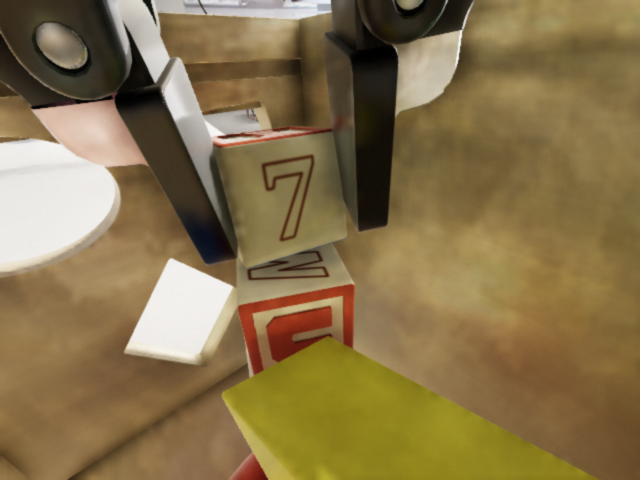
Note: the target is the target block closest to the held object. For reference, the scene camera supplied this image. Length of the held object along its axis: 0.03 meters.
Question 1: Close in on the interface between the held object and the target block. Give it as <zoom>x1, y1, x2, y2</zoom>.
<zoom>150, 50, 420, 320</zoom>
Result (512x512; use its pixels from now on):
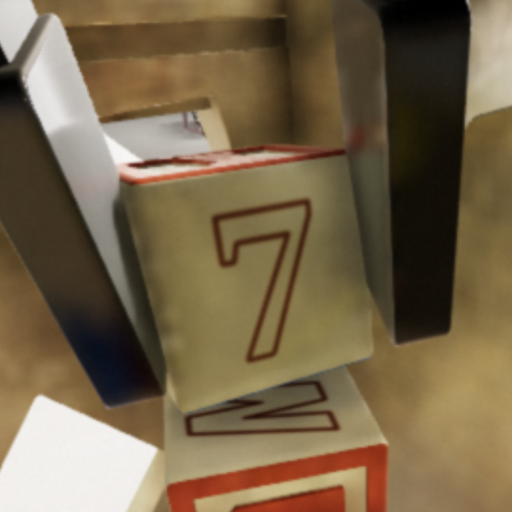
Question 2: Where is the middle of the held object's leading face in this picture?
(249,352)
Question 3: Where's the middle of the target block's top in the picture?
(263,399)
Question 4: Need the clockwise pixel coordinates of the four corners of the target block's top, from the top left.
(162,365), (334,339), (391,443), (161,487)
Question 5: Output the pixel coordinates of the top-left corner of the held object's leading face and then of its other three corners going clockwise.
(139,346), (294,307), (376,358), (181,419)
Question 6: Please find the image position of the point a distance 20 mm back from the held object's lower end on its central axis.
(229,229)
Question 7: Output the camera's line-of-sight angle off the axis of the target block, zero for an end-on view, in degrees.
56
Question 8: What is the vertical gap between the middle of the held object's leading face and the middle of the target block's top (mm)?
3.0
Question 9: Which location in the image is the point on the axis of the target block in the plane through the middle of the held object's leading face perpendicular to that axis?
(261,383)
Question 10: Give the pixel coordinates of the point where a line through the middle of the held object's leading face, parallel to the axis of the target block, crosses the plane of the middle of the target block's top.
(251,368)
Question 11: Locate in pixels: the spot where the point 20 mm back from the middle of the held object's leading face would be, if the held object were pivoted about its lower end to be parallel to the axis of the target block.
(234,233)
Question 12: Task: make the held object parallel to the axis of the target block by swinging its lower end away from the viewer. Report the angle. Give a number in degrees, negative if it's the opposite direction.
7
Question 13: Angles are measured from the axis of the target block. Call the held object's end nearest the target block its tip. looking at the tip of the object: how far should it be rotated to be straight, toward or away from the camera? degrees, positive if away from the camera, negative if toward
+7°
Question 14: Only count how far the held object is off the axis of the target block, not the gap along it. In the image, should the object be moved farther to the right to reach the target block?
Yes
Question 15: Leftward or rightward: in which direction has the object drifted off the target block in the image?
Leftward
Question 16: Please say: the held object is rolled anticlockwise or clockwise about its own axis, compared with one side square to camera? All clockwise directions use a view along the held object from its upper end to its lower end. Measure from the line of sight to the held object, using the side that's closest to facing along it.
Anticlockwise
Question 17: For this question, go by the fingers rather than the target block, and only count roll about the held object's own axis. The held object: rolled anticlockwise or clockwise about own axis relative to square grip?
Anticlockwise
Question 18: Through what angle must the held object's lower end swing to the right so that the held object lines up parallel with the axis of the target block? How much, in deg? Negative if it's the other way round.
-2
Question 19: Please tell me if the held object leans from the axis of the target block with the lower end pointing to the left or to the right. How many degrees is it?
2° right
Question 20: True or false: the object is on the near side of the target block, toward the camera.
False
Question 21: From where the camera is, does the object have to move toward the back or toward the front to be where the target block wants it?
front
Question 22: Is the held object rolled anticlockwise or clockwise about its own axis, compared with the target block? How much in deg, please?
14° anticlockwise
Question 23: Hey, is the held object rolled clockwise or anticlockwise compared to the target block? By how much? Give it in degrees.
14° anticlockwise
